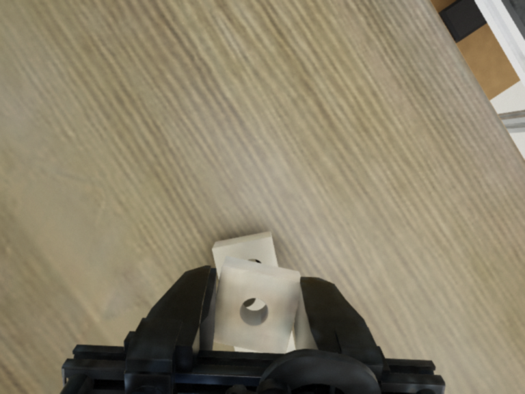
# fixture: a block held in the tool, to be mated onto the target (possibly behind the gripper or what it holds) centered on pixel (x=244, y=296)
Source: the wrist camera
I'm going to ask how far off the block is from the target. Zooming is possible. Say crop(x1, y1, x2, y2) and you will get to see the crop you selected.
crop(200, 230, 340, 370)
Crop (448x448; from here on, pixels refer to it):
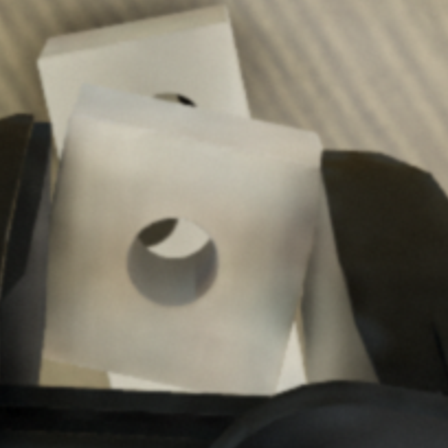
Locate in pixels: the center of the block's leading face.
(175, 218)
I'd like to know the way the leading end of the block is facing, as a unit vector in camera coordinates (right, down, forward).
[-0.01, -0.10, 0.99]
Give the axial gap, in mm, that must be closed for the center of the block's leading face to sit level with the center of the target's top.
1.3 mm
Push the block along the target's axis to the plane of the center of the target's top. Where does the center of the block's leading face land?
(175, 214)
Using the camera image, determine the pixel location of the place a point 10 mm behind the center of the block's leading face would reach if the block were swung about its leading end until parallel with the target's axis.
(174, 248)
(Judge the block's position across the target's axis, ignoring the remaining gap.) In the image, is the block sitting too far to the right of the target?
Yes
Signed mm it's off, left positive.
-4.1 mm
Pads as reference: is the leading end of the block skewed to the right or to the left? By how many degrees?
0.1° right
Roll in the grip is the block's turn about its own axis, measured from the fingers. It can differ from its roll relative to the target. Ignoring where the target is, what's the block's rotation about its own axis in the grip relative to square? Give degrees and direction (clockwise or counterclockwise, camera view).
9.5° clockwise
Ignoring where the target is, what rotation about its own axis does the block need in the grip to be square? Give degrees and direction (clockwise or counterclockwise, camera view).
9.5° counterclockwise
